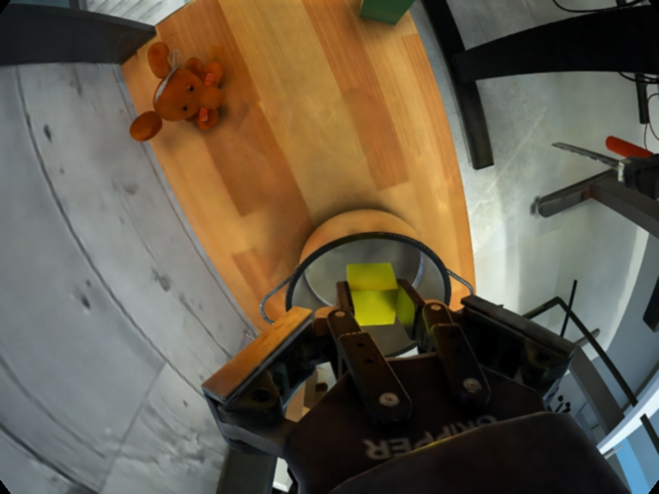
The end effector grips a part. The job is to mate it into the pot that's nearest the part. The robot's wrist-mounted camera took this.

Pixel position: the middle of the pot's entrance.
(370, 310)

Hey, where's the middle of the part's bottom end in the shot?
(368, 280)

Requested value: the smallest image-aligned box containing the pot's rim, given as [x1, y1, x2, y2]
[291, 239, 445, 359]

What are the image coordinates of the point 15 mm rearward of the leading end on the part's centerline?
(370, 294)

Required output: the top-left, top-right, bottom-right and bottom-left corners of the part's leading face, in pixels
(346, 263), (390, 262), (387, 296), (347, 297)

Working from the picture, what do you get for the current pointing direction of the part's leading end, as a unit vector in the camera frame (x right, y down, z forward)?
[0.02, -0.48, 0.88]

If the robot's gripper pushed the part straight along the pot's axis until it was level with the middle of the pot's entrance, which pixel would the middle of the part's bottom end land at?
(367, 278)

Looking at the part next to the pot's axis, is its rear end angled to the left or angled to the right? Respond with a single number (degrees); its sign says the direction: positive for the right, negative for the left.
0

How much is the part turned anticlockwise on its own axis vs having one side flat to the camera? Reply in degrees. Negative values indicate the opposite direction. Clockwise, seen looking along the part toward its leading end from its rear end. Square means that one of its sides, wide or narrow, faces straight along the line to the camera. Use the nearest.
-10

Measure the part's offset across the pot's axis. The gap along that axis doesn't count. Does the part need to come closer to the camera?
No.

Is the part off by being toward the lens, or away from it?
Toward the lens, 29.8 mm.

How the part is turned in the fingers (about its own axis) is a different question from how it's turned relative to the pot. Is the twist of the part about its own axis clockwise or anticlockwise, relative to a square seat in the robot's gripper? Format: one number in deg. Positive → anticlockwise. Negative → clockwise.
1
